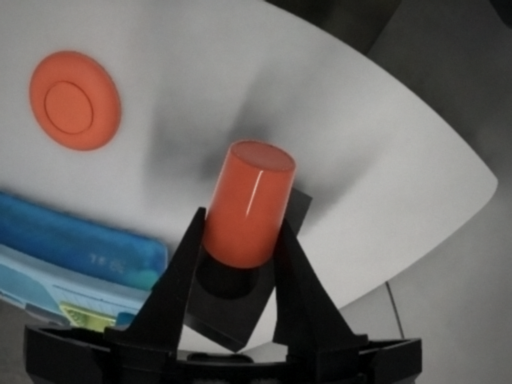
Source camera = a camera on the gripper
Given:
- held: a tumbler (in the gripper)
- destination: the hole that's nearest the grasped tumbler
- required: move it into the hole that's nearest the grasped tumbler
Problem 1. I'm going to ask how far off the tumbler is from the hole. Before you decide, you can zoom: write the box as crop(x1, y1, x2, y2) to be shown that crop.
crop(80, 60, 340, 320)
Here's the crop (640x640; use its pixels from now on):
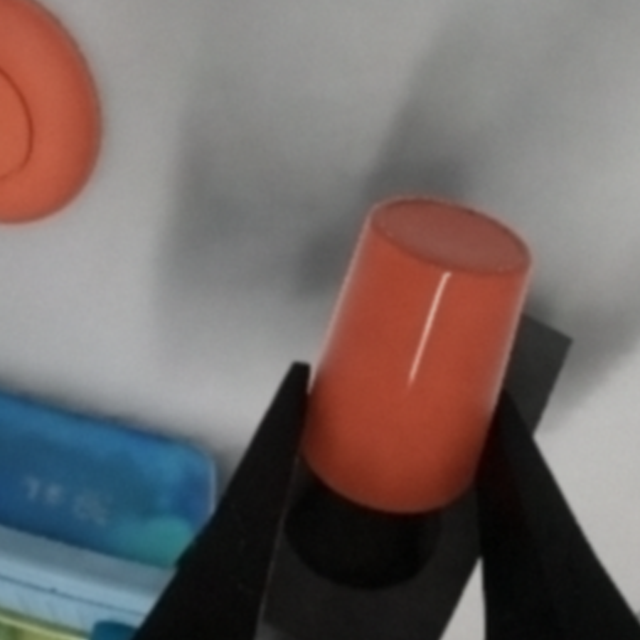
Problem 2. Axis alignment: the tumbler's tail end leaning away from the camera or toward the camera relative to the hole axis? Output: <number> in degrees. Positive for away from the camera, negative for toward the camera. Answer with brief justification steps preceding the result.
Leading end at (389, 442)
50 mm back along its center line: (448, 247)
If it were straight, that would be at (452, 280)
The difference has a component of 34.2 px away from the camera
At about 3.46 px/mm, that's 34.2 / 3.46 = 9.9 mm
Its tail end leans asin(9.9 / 50) = 11° that way, so its leading end points toward the camera
Answer: 11
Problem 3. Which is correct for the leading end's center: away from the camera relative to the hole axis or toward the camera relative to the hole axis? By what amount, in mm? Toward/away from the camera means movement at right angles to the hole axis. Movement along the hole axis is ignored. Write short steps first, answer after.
Leading end at (389, 442), hole at (362, 513)
Gap along the axis ≈ 27.1 mm
Pushed straight in, it lands at (367, 498)
Its miss has a component of 15.9 px away from the camera
Scale that way ≈ 3.34 px/mm
Offset = 15.9 / 3.34 = 4.8 mm
Answer: Away, 4.8 mm
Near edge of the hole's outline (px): (335, 583)
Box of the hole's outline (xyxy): [280, 445, 440, 590]
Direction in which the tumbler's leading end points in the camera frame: [-0.25, 0.81, 0.52]
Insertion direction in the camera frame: [-0.26, 0.68, 0.68]
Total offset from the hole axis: 4.8 mm
